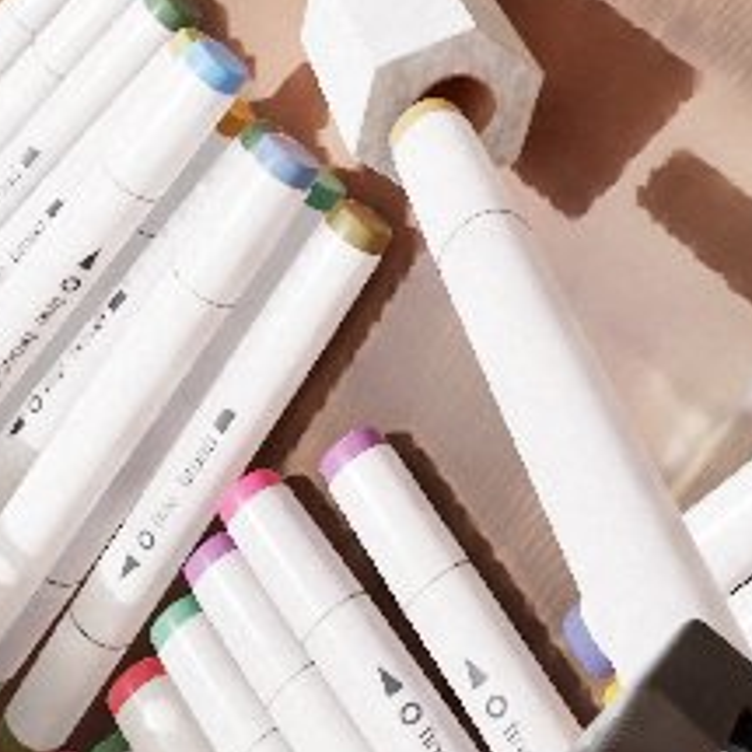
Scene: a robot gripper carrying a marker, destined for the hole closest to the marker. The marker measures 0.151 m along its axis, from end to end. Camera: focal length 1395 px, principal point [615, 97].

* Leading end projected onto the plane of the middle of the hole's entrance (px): [417, 113]
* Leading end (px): [425, 128]
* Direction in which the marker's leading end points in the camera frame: [-0.37, -0.54, 0.75]
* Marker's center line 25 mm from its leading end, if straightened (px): [465, 207]
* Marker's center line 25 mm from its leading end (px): [464, 209]
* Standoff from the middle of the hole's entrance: 5.0 mm
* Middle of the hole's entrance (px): [449, 115]
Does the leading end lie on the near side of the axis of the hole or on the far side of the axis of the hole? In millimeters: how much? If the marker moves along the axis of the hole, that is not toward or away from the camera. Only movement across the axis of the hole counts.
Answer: Near side, 3.9 mm
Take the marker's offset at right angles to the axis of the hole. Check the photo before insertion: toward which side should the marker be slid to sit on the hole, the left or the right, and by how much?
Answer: The right, 5.2 mm
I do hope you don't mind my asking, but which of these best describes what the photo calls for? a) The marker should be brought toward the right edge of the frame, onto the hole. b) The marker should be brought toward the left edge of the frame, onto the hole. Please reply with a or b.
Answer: a
